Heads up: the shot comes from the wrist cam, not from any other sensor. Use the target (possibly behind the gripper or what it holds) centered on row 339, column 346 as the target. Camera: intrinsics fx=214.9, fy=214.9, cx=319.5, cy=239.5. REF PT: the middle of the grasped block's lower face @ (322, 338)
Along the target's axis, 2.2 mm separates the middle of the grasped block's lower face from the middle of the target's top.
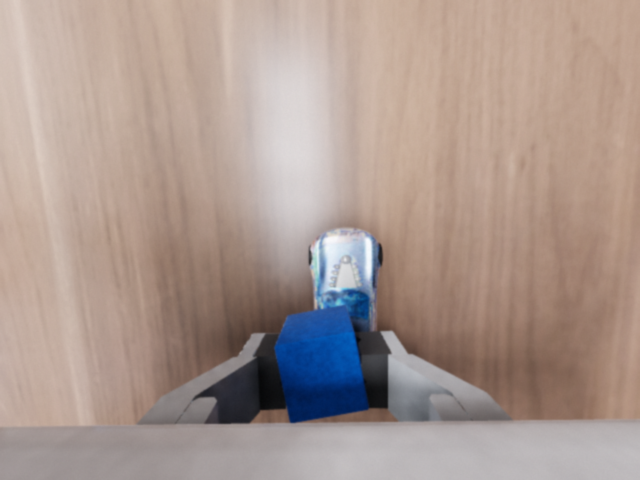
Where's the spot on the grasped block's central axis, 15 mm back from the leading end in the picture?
(321, 359)

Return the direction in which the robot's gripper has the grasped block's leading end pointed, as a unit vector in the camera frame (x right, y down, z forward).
[0.01, -0.04, 1.00]

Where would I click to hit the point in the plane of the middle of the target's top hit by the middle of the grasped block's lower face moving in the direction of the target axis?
(322, 335)

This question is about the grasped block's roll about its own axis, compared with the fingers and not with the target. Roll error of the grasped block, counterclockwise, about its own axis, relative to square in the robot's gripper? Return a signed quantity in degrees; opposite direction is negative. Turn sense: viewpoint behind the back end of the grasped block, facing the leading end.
10

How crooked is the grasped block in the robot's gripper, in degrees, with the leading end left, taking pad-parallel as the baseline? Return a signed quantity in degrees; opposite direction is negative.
0

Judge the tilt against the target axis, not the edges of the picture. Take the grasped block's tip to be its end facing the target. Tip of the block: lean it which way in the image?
Right

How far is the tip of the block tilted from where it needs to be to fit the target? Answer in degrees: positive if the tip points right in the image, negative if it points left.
-3°

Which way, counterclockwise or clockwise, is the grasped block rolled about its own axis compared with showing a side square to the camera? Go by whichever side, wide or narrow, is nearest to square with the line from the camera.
counterclockwise

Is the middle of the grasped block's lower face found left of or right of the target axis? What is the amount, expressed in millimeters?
10 mm left

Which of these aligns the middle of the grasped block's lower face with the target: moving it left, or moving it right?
right

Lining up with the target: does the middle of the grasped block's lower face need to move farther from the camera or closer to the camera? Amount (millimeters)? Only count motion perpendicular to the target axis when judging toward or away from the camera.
2 mm farther

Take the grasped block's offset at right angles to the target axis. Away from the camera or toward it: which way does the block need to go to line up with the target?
away

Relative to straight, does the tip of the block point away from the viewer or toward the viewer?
away

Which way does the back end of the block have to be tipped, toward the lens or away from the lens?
Away from the lens

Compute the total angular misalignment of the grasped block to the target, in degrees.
5
